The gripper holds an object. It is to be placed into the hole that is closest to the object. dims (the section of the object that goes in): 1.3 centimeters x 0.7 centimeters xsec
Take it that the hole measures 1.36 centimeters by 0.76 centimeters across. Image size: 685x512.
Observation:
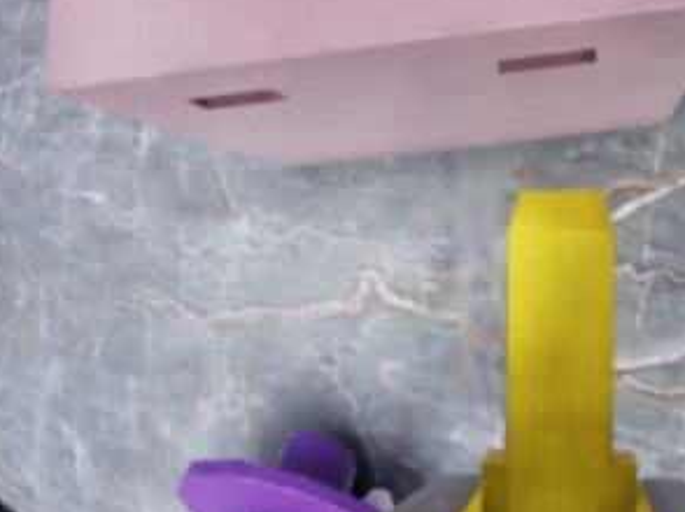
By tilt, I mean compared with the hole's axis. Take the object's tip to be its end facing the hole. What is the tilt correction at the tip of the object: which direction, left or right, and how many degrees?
Left, 7°

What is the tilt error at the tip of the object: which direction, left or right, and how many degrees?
Right, 7°

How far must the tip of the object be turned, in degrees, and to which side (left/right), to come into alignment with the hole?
7 degrees, left

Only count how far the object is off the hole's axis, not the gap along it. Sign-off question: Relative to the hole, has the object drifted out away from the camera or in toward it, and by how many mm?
In toward the camera, 3.9 mm
